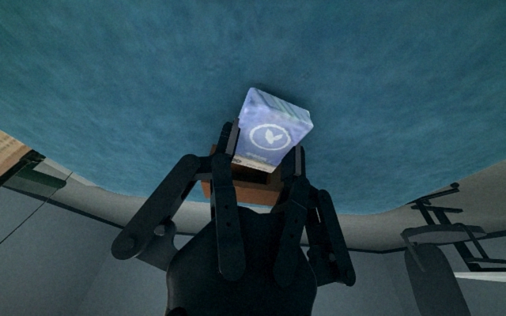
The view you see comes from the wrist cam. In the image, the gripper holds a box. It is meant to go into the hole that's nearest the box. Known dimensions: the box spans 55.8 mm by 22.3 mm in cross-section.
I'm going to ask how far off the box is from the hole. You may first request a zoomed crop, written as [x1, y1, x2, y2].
[200, 80, 330, 210]
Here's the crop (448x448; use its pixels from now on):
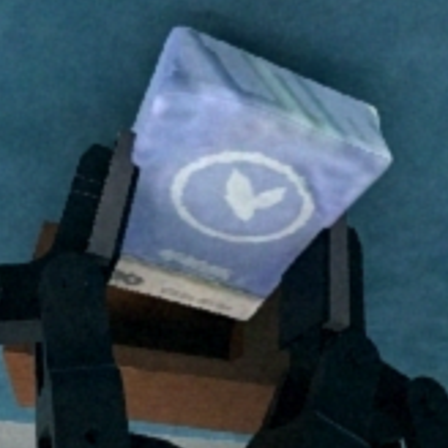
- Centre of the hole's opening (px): [163, 318]
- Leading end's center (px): [171, 276]
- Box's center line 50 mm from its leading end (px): [235, 170]
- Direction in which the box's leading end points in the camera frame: [-0.34, 0.54, 0.77]
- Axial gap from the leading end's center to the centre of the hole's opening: 27 mm
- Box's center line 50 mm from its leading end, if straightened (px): [193, 159]
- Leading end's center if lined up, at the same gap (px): [171, 276]
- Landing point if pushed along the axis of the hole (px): [163, 318]

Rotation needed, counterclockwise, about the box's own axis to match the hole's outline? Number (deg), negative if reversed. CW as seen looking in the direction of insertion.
0.8

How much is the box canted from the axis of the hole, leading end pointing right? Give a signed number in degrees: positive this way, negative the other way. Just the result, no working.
-12.3
